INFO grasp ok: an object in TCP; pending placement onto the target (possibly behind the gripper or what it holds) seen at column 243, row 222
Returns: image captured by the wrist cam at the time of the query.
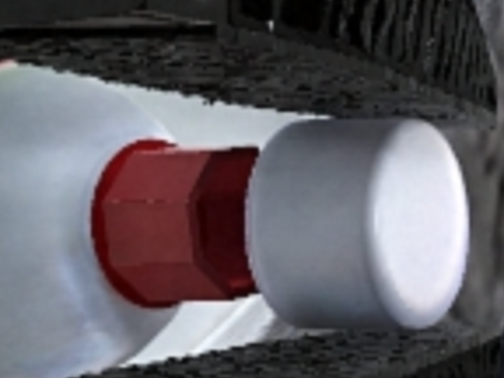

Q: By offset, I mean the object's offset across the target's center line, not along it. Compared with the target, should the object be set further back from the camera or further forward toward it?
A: Further back

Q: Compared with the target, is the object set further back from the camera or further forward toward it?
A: Further forward

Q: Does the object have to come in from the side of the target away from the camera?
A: No

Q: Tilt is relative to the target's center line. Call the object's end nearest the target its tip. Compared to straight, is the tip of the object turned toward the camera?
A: Yes
